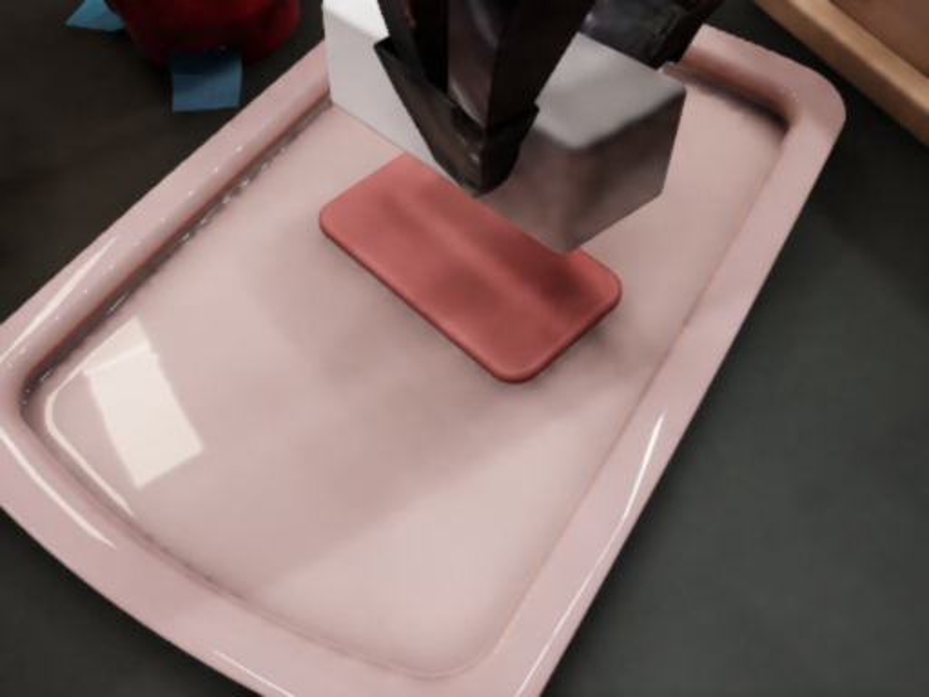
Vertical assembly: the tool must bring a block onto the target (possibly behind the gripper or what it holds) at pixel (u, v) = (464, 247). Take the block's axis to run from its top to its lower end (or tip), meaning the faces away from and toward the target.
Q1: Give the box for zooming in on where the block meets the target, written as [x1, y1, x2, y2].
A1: [190, 0, 730, 540]
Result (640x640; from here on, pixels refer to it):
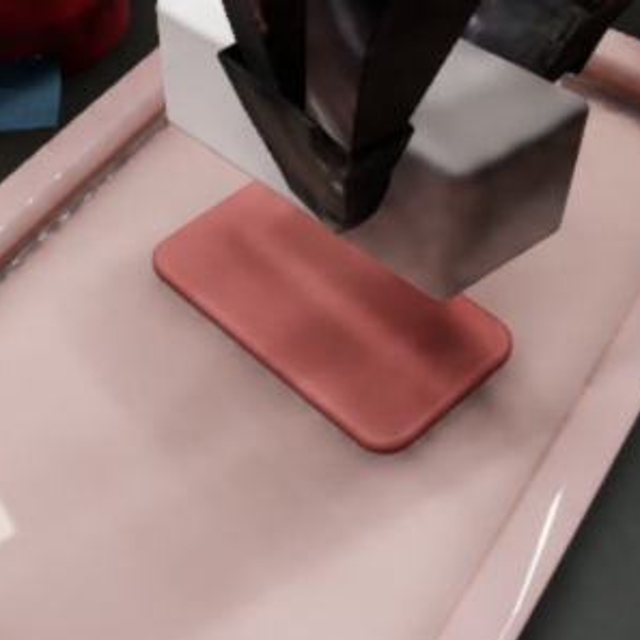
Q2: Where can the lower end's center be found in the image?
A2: (352,178)
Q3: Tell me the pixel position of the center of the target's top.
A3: (325,292)
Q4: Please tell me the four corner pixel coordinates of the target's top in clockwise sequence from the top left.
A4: (136,252), (277,159), (530,336), (386,460)
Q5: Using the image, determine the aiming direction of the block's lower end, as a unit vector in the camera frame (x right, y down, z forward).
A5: [-0.02, 0.68, 0.73]
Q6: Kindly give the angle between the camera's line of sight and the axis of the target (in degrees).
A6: 41.6°
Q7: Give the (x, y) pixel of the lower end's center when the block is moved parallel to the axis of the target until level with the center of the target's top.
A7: (351,311)
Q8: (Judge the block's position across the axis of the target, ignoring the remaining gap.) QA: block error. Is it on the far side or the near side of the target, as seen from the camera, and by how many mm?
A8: Near side, 5.3 mm
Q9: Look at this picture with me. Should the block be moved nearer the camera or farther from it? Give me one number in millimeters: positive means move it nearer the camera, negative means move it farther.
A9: -5.3 mm
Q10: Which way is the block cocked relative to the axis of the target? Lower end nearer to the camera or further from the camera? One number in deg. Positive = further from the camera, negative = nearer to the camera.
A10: -8.4
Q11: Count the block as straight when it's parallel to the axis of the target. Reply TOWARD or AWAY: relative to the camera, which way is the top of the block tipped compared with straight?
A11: AWAY
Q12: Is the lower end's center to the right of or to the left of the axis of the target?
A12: right
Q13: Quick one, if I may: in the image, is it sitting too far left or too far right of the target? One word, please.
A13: right
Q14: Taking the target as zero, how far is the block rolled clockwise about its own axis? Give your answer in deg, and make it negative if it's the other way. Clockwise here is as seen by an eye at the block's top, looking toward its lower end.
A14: +1.4
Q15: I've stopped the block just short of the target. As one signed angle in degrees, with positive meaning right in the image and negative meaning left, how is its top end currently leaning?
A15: 2.5°
